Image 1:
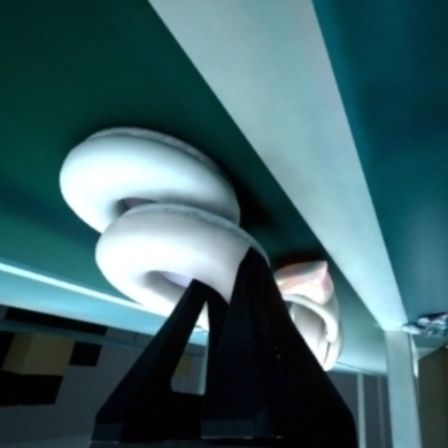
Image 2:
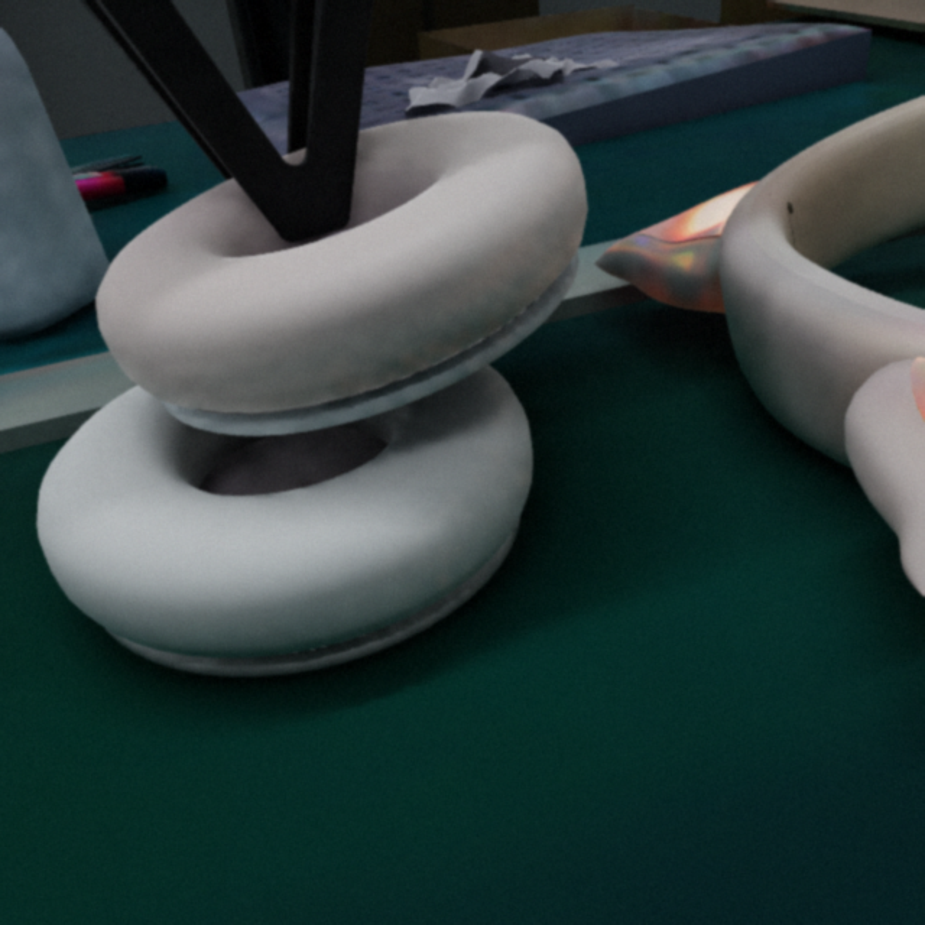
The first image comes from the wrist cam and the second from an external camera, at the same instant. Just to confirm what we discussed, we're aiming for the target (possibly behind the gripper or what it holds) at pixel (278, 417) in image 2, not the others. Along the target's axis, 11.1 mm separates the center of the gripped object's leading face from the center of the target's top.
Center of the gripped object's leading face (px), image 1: (195, 257)
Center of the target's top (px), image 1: (151, 227)
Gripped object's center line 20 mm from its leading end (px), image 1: (185, 287)
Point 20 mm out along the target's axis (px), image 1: (142, 259)
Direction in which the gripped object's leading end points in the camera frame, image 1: [0.20, -0.86, 0.47]
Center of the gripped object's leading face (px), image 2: (366, 310)
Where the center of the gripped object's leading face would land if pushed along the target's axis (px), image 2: (375, 359)
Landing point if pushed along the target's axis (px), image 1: (198, 240)
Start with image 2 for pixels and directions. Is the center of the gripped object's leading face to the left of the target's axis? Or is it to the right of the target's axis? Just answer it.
Right
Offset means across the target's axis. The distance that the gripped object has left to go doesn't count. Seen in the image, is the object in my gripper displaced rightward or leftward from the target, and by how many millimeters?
Rightward, 21 mm
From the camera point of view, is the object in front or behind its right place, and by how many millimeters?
Behind, 18 mm
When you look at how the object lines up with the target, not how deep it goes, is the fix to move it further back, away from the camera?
No
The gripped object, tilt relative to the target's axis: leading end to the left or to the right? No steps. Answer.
Right
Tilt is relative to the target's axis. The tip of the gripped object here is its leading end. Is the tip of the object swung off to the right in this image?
Yes.
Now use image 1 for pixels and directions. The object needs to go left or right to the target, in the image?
Left
